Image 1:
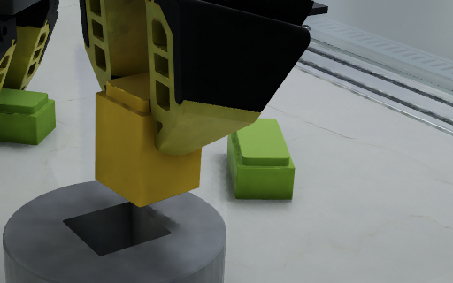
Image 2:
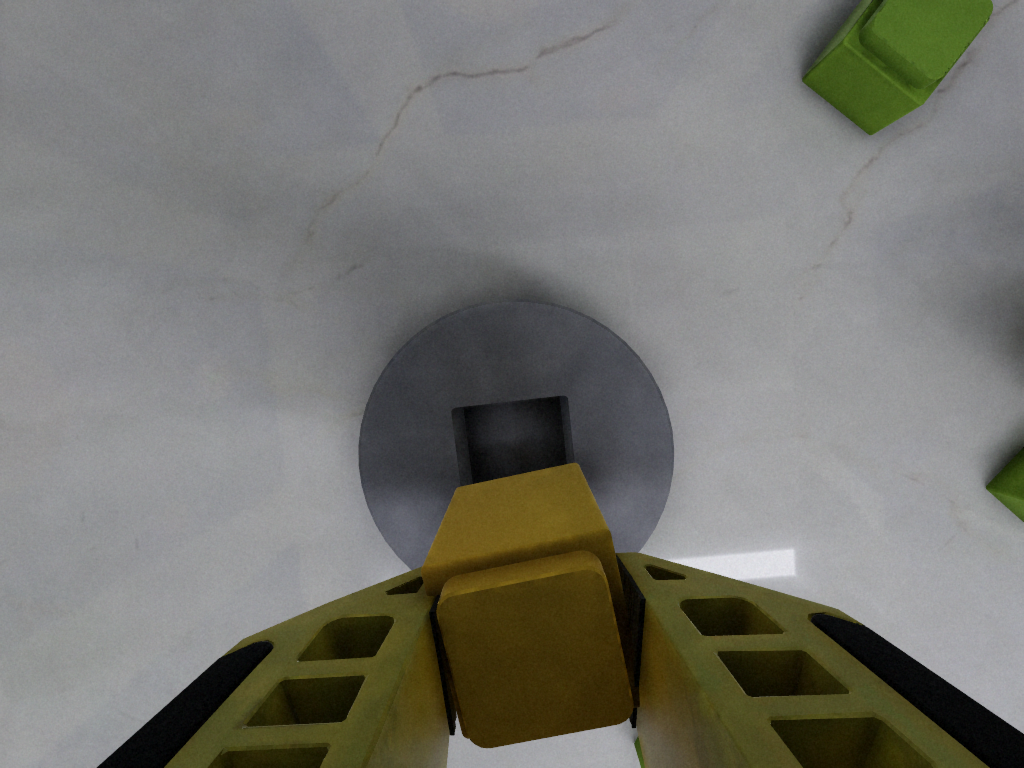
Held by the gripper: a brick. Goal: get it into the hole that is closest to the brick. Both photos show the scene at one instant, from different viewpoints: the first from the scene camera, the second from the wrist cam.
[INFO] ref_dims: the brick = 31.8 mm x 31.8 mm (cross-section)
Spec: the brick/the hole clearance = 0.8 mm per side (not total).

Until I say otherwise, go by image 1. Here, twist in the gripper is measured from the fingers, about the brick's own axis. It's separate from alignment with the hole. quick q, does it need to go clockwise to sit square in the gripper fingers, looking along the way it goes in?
yes
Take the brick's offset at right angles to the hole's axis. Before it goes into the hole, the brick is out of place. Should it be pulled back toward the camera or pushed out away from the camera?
Pulled back
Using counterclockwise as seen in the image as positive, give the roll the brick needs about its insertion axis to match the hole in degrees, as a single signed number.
-6.0
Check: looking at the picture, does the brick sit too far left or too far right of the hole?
Too far right
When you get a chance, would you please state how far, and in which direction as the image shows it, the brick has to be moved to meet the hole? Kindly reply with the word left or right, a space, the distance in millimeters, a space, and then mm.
left 12.6 mm
